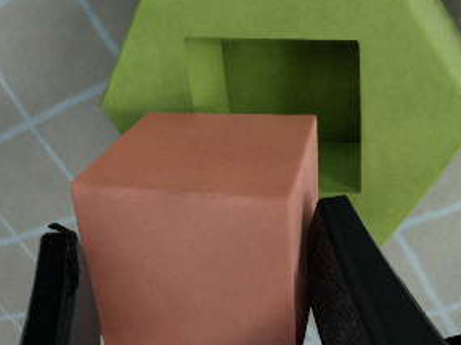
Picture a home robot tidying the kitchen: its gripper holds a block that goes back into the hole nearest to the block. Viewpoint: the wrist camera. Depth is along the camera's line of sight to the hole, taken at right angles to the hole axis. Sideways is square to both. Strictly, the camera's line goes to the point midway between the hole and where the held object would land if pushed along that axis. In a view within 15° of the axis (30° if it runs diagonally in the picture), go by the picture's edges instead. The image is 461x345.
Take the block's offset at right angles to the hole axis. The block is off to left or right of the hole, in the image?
Left
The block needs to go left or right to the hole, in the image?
Right
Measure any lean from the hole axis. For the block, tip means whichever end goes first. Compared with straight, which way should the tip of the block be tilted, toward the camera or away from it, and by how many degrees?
Toward the camera, 9.8°
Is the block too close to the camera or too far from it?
Too far
